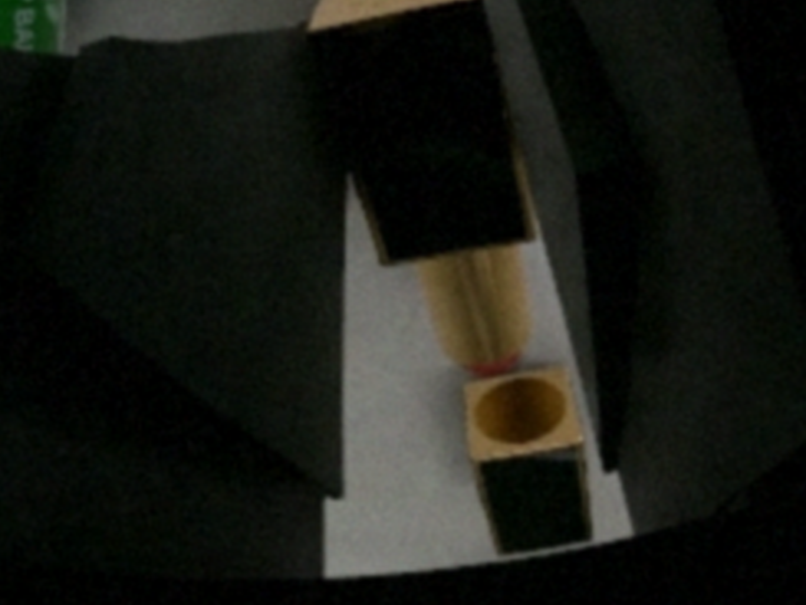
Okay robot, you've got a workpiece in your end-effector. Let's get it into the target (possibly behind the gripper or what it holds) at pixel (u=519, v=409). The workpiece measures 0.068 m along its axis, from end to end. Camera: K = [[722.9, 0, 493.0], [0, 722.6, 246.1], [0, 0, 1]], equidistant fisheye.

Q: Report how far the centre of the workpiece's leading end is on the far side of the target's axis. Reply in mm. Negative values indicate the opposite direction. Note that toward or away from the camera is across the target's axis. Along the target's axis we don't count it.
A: -6.4
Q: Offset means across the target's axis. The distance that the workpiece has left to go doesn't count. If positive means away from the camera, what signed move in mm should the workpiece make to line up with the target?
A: +6.4 mm
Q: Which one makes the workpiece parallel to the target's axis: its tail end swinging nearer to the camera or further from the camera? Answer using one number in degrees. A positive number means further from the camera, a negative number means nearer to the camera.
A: +6
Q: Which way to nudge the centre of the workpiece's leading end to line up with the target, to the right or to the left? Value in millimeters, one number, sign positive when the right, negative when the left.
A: +3.4
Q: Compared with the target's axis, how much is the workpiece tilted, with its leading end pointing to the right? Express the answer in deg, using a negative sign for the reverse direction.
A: +1
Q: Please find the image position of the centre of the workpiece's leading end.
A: (490, 350)
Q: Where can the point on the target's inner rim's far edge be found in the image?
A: (513, 378)
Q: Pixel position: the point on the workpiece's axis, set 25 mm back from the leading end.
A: (464, 242)
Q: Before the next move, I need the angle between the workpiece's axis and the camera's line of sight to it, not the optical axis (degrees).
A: 44
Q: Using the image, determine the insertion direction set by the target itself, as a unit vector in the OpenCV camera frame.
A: [0.16, 0.83, 0.53]
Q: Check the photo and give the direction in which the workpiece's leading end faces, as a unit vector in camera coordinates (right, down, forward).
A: [0.16, 0.77, 0.61]
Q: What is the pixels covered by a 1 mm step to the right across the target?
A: 4.8
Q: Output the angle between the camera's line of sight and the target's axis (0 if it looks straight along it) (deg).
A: 45
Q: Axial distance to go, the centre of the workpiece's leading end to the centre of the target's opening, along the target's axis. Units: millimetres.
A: 22.8 mm
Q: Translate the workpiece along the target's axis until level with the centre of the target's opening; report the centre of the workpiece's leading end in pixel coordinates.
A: (508, 434)
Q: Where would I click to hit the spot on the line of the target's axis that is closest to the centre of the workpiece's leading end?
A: (503, 325)
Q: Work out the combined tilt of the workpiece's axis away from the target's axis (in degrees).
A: 6
